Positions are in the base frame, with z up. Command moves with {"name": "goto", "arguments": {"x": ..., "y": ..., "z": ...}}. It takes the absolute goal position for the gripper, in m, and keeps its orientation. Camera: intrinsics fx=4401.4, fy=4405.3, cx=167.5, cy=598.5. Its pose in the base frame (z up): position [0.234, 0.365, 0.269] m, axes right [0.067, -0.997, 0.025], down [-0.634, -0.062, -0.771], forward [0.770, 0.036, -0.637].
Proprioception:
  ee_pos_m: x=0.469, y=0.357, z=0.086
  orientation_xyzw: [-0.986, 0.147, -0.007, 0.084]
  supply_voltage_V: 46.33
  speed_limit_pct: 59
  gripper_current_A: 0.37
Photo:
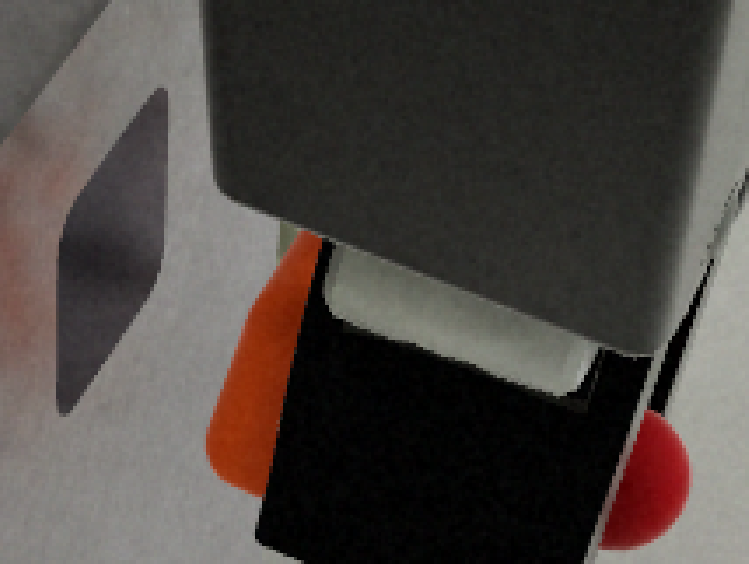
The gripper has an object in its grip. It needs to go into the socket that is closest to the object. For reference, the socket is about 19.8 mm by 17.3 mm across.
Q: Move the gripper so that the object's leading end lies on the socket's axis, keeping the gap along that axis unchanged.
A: {"name": "goto", "arguments": {"x": 0.469, "y": 0.357, "z": 0.089}}
